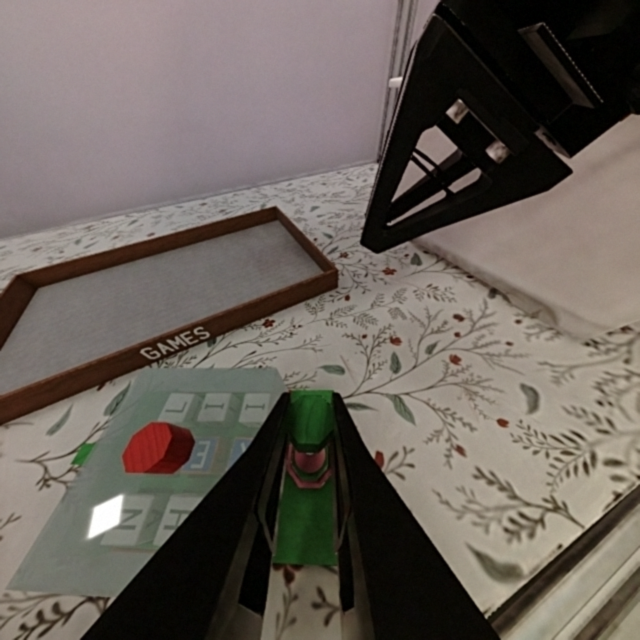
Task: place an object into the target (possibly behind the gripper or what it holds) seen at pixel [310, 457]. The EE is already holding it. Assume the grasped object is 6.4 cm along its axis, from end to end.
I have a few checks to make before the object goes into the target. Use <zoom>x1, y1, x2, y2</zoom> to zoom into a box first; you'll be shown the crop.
<zoom>250, 400, 360, 510</zoom>
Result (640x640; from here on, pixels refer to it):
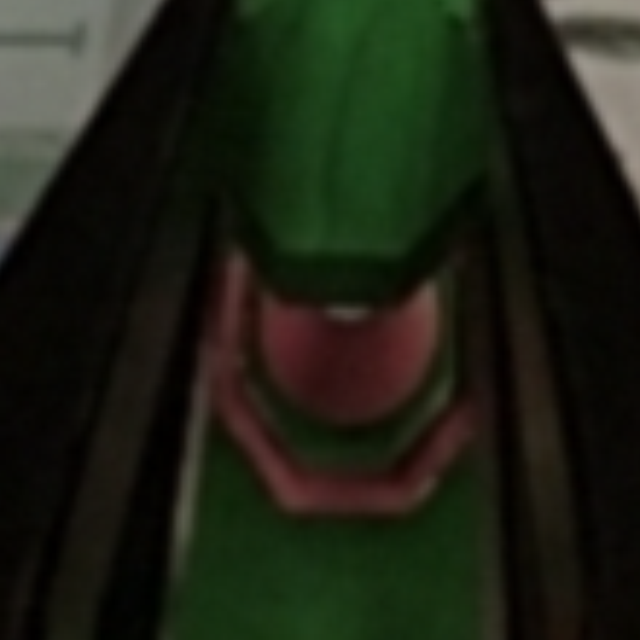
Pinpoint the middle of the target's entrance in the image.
[352, 335]
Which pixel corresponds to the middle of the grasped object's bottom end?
[349, 350]
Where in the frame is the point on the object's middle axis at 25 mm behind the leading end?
[349, 273]
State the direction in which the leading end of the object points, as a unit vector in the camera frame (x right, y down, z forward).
[-0.03, 0.76, 0.64]
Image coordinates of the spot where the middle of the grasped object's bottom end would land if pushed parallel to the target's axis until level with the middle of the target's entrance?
[355, 354]
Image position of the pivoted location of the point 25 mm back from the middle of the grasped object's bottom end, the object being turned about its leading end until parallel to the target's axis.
[324, 333]
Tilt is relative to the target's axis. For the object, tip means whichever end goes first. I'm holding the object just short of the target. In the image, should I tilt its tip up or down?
Up
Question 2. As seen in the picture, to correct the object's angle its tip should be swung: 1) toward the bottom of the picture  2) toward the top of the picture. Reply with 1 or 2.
2
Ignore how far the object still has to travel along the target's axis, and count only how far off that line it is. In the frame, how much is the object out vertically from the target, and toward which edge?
1.9 mm, toward the bottom edge
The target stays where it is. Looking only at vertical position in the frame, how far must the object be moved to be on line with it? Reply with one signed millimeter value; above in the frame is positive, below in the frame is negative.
+1.9 mm
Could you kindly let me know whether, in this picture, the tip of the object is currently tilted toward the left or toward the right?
The tip is tilted toward the left.
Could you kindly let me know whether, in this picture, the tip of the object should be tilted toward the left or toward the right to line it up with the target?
The tip should be tilted toward the right.
